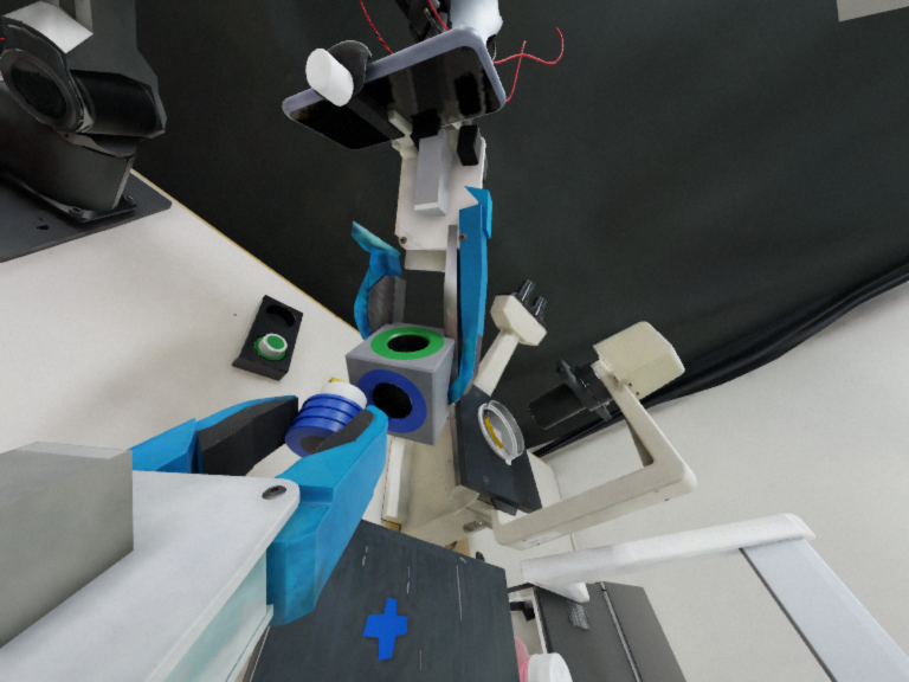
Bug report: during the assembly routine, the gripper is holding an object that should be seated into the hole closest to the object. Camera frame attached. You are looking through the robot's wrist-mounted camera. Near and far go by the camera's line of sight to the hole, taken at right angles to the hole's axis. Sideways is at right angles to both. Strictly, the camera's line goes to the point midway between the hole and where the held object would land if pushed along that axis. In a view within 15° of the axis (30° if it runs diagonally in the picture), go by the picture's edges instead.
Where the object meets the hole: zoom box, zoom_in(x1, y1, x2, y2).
zoom_in(250, 240, 460, 450)
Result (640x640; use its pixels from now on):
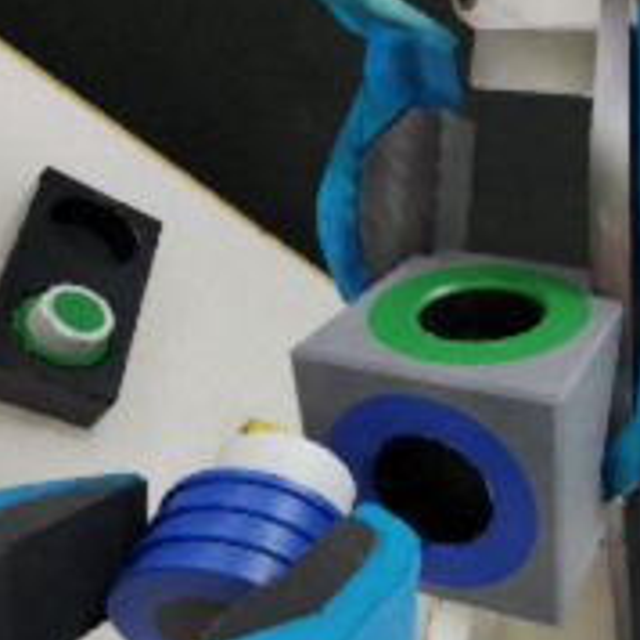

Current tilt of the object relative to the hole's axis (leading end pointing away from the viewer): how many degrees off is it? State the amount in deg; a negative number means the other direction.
-2

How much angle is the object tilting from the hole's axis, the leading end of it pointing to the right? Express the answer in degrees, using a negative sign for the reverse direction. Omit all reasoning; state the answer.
-18

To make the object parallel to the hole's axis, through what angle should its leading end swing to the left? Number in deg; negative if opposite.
-18
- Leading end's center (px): (286, 476)
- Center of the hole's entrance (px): (427, 496)
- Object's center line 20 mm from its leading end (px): (253, 550)
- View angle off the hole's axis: 48°
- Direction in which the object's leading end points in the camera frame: [0.05, -0.62, 0.78]
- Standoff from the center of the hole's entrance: 17 mm
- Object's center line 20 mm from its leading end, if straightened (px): (228, 533)
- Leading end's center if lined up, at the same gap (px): (393, 541)
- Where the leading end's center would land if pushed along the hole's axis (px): (328, 436)
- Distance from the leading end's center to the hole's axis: 29 mm
